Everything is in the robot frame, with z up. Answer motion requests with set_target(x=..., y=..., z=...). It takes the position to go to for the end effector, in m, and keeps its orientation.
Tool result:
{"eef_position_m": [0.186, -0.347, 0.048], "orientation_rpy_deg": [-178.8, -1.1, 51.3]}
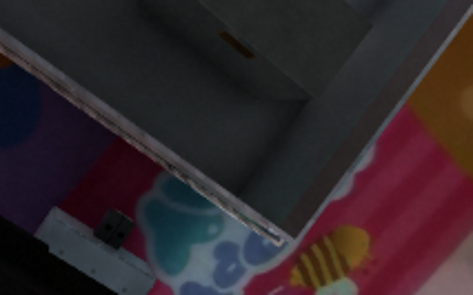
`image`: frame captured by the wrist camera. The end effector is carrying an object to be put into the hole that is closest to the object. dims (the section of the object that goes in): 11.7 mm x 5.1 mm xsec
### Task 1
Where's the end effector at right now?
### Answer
[0.186, -0.347, 0.048]
